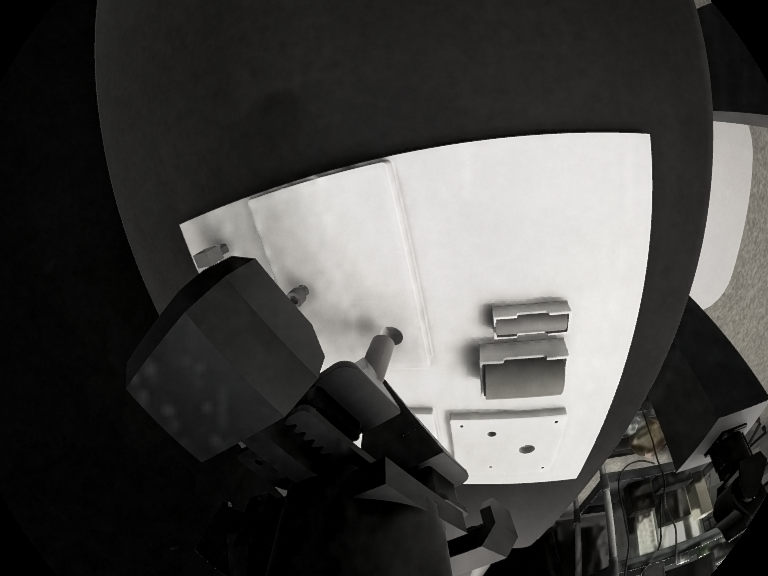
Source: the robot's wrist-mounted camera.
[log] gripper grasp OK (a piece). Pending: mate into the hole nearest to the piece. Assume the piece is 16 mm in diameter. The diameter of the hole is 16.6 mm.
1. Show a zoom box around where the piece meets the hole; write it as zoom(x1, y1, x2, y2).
zoom(340, 310, 440, 410)
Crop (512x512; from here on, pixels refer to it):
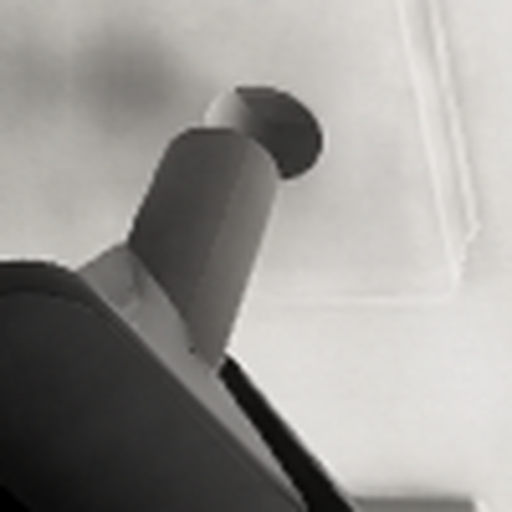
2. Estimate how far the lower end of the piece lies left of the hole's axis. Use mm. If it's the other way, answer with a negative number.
3.3
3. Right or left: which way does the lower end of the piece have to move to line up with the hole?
right
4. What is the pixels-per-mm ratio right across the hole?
7.0
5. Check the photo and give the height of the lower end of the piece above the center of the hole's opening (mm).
16.3
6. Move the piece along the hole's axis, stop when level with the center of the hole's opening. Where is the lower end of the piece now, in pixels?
(252, 100)
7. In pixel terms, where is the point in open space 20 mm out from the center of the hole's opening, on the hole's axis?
(226, 225)
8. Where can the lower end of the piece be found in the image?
(221, 172)
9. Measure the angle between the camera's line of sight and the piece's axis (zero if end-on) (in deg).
42
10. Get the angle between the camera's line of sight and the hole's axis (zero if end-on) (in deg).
40
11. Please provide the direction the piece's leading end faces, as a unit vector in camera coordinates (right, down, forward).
[0.24, -0.48, 0.85]
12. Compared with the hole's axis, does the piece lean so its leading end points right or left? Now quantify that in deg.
1° left
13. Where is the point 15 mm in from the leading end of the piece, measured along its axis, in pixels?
(192, 246)
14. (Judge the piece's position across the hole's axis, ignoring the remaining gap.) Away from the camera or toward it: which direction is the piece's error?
Toward the camera.
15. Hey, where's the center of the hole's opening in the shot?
(263, 134)
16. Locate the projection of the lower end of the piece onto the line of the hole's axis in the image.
(233, 207)
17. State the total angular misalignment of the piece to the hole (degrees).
2
